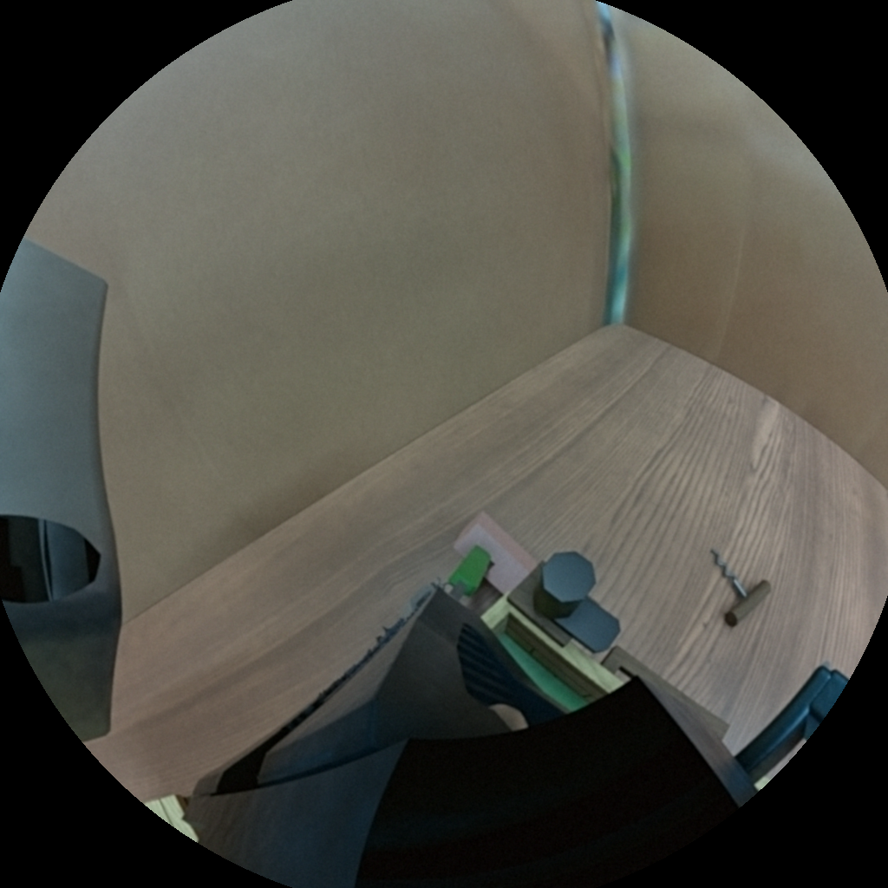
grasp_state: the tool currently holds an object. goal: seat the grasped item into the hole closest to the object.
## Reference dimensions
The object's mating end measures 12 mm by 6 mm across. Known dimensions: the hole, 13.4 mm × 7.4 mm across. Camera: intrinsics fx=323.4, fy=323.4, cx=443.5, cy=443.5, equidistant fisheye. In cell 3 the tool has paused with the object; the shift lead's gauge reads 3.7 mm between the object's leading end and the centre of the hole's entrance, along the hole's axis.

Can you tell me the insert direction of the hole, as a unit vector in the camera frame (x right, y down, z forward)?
[0.18, 0.05, 0.98]
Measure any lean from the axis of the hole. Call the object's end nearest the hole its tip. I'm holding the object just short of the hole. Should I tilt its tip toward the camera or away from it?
Toward the camera.
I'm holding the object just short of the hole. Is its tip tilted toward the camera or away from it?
Away from the camera.
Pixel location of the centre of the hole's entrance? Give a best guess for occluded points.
(483, 561)
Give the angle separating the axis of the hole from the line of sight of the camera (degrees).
17.9°
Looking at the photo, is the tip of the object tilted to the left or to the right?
To the right.
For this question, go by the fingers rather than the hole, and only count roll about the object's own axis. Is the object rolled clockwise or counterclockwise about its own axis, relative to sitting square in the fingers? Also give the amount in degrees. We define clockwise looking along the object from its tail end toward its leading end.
Counterclockwise, 6.7°
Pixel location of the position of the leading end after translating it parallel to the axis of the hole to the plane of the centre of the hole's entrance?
(481, 551)
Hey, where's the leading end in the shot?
(481, 553)
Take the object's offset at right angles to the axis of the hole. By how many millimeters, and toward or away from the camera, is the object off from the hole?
5.7 mm toward the camera.
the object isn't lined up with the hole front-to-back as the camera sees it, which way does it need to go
back, away from the camera
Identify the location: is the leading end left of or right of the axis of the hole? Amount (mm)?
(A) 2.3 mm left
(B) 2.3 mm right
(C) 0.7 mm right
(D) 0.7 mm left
A
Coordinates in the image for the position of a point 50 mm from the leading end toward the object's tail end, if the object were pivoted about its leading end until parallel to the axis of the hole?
(473, 583)
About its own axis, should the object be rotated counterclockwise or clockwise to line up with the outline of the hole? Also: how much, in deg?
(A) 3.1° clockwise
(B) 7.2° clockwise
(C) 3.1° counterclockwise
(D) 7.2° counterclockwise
B
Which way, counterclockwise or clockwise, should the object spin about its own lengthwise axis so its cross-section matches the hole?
Clockwise
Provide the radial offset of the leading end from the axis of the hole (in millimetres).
6.1 mm
